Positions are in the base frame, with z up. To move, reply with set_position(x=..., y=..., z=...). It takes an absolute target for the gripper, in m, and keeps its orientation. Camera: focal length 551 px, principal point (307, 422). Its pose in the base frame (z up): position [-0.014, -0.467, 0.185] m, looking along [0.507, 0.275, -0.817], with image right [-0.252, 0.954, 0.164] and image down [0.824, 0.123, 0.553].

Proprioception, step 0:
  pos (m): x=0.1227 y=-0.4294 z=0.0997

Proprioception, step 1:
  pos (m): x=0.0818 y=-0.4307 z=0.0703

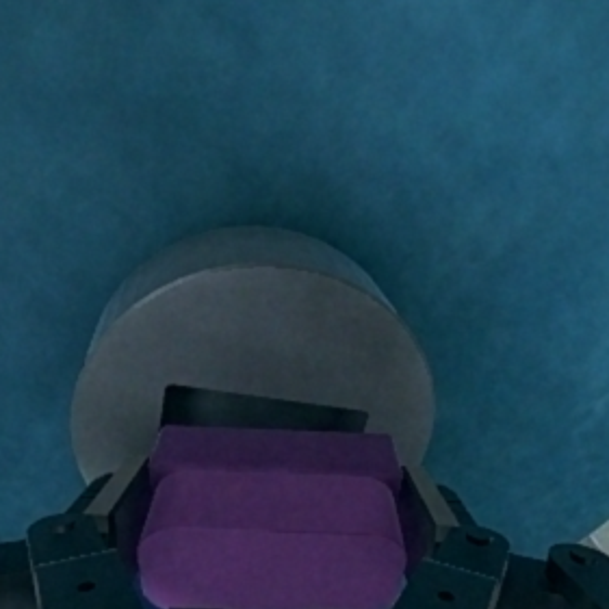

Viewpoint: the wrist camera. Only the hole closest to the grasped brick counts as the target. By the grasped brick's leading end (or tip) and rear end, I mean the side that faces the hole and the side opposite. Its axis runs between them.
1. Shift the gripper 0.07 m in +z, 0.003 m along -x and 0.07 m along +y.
set_position(x=0.0788, y=-0.3607, z=0.1403)

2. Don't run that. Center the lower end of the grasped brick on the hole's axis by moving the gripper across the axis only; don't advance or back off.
set_position(x=0.0846, y=-0.4324, z=0.0703)

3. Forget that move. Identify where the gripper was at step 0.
x=0.1227 y=-0.4294 z=0.0997
